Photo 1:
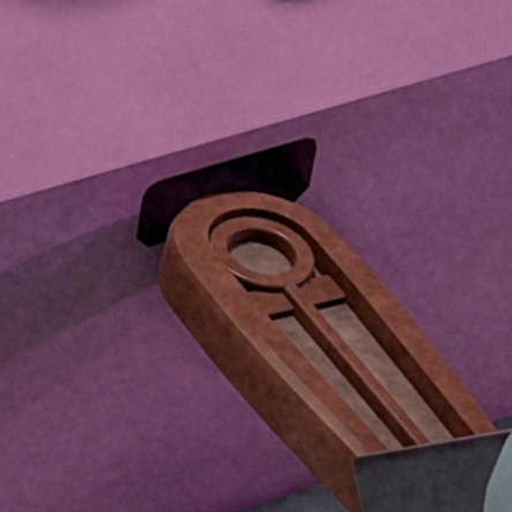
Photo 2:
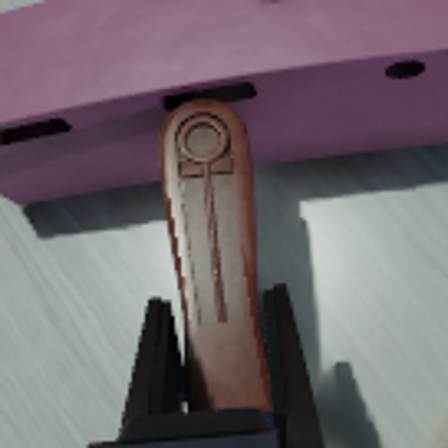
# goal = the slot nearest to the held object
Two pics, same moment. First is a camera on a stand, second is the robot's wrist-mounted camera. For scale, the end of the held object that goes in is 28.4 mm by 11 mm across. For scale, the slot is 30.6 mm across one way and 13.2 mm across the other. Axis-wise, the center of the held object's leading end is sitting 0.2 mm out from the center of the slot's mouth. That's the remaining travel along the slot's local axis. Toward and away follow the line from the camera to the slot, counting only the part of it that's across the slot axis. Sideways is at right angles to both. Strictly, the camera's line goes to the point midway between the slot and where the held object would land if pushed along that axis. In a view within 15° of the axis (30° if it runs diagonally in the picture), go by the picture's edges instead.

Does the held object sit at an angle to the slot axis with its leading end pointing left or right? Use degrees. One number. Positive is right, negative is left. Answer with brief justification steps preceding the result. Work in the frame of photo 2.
Leading end at (199, 103)
50 mm back along its center line: (215, 253)
If it were straight, that would be at (214, 254)
The difference has a component of 0.9 px right
At about 3.29 px/mm, that's 0.9 / 3.29 = 0.3 mm
Its tail end leans asin(0.3 / 50) = 0° that way
Final answer: 0
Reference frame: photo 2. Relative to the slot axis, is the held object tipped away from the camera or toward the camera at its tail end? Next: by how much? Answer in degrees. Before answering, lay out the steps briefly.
If it were straight, the held object would be seen about 66° from end-on
It's seen about 66° from end-on
Its tail end leans 66 - 66 = 0°
Final answer: 0 degrees
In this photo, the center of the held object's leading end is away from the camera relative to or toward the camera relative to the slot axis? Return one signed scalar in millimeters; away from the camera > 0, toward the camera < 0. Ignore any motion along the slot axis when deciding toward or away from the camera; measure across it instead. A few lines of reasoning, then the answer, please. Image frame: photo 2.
Photo 2: leading end at (199, 103), slot at (207, 97)
Photo 1: leading end at (207, 214), slot at (227, 192)
Let g be the gap along the axis, d the offset away from photo 2's camera, and s the offset to the right in photo 2
s ≈ -2.7 mm
In photo 2 it looks 1.6 mm out along the axis: 0.91 g + 0.41 d = 1.6
In photo 1 it looks -4.4 mm across the axis (right is positive): -0.72 d + 0.7 s = -4.4
Solving: g = 0.2 mm, d = 3.5 mm
Final answer: 3.5
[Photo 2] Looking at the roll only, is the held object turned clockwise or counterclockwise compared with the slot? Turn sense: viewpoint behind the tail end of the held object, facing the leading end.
clockwise
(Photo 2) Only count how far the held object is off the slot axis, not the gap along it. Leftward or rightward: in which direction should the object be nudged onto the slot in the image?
Rightward
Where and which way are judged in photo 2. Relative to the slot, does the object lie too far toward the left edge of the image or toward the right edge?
It lies too far toward the left edge.
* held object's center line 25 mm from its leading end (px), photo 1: (295, 319)
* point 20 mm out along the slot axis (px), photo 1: (297, 276)
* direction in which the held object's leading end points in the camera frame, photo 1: [-0.52, -0.59, 0.61]
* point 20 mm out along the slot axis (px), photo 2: (213, 155)
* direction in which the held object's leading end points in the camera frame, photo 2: [-0.09, -0.99, 0.10]
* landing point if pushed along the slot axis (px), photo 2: (199, 102)
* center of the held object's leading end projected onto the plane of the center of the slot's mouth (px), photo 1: (206, 213)
